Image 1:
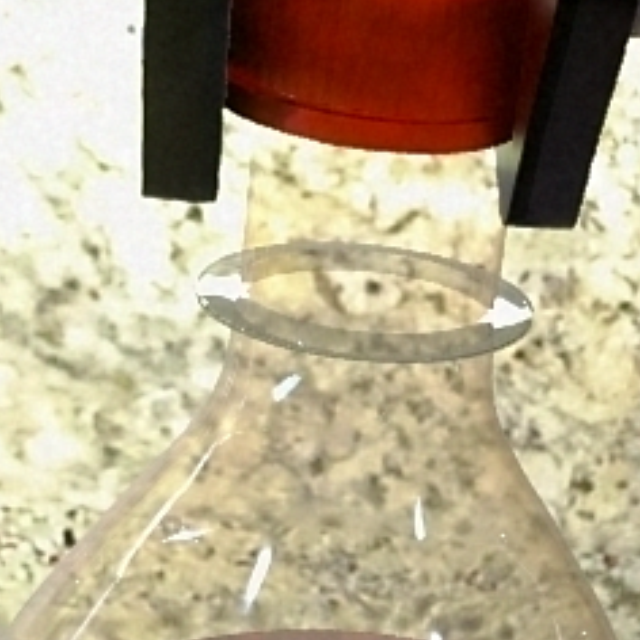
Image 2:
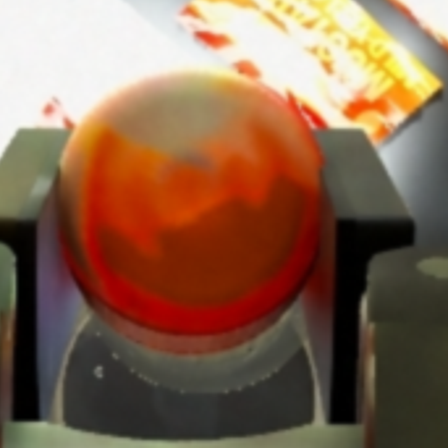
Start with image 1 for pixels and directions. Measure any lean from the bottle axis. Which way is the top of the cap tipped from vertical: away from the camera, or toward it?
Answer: toward

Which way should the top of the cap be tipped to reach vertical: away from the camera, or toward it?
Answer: away

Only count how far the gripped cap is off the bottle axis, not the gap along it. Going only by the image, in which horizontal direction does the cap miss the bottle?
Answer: Leftward

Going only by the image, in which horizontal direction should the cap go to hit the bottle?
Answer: Rightward
